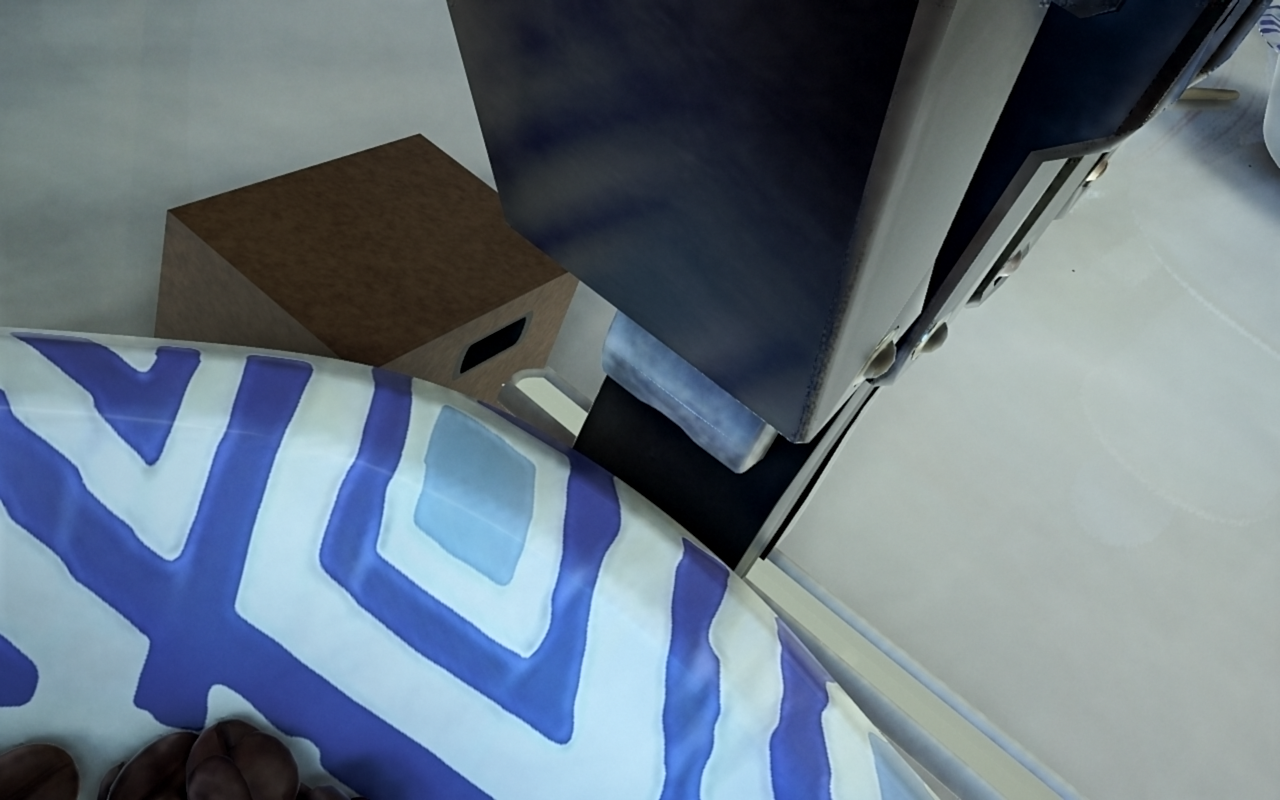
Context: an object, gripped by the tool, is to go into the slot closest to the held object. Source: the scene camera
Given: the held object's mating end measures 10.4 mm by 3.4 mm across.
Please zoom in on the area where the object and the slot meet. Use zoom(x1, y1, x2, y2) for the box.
zoom(350, 220, 630, 500)
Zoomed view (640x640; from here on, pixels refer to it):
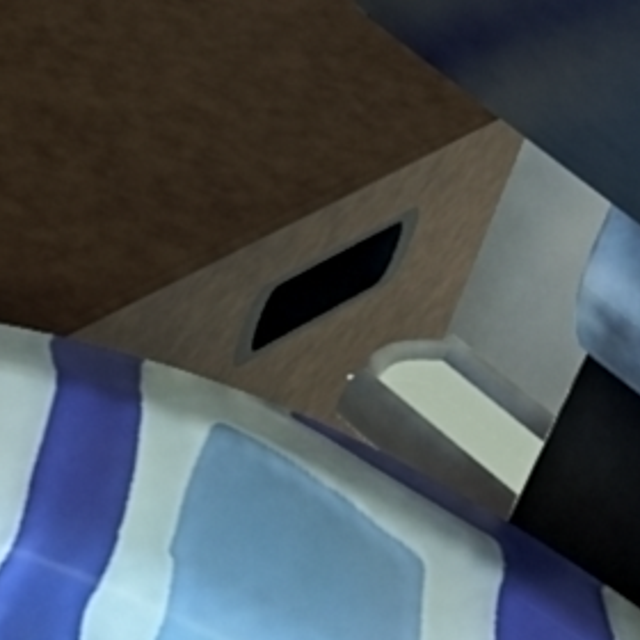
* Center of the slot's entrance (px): (328, 285)
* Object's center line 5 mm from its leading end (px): (446, 415)
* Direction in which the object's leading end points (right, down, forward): [-0.75, -0.60, 0.27]
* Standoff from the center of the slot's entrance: 7.7 mm
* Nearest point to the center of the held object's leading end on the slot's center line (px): (430, 366)
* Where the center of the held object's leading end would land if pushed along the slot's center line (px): (271, 271)
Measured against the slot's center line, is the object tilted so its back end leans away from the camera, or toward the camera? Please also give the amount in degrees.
Toward, 1 degree
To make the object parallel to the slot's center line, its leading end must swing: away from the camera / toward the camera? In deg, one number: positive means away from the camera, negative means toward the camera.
-1
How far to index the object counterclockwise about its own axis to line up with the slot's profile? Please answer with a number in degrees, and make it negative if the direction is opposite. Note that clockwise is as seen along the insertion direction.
11
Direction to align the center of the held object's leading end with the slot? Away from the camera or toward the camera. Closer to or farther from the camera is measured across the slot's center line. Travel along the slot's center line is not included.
Away
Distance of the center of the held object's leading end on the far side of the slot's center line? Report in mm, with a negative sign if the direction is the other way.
-7.3
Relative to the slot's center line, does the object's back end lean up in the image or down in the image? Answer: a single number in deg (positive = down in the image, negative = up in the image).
0
